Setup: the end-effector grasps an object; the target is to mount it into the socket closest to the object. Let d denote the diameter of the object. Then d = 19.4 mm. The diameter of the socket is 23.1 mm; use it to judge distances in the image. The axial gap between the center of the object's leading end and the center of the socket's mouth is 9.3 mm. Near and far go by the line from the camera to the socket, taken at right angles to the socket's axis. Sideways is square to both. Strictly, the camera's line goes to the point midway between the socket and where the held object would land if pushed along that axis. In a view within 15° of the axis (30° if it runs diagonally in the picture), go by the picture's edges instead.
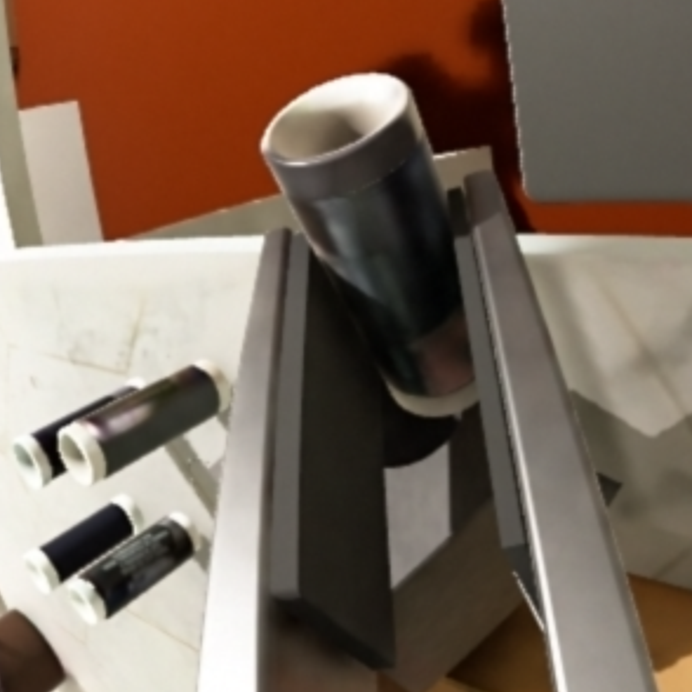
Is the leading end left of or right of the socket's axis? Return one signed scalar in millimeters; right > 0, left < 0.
10.2
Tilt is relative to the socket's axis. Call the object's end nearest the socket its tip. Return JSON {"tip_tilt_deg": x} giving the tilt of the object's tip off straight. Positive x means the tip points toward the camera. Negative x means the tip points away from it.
{"tip_tilt_deg": -1.6}
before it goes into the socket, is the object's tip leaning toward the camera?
no
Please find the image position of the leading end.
(444, 370)
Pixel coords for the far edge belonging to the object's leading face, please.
(425, 333)
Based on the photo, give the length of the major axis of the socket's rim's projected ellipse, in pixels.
126
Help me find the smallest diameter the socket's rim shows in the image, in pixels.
96
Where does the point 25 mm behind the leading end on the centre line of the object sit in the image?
(399, 267)
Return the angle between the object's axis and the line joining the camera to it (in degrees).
40.3
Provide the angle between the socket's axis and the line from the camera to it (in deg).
40.2
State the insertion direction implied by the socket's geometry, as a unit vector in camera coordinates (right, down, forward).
[0.26, 0.61, 0.75]
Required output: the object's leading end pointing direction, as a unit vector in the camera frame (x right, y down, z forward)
[0.25, 0.59, 0.77]
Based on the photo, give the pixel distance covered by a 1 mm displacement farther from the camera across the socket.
4.2
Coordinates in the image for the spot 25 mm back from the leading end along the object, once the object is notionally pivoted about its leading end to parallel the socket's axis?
(399, 263)
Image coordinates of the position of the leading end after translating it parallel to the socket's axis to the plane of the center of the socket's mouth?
(457, 401)
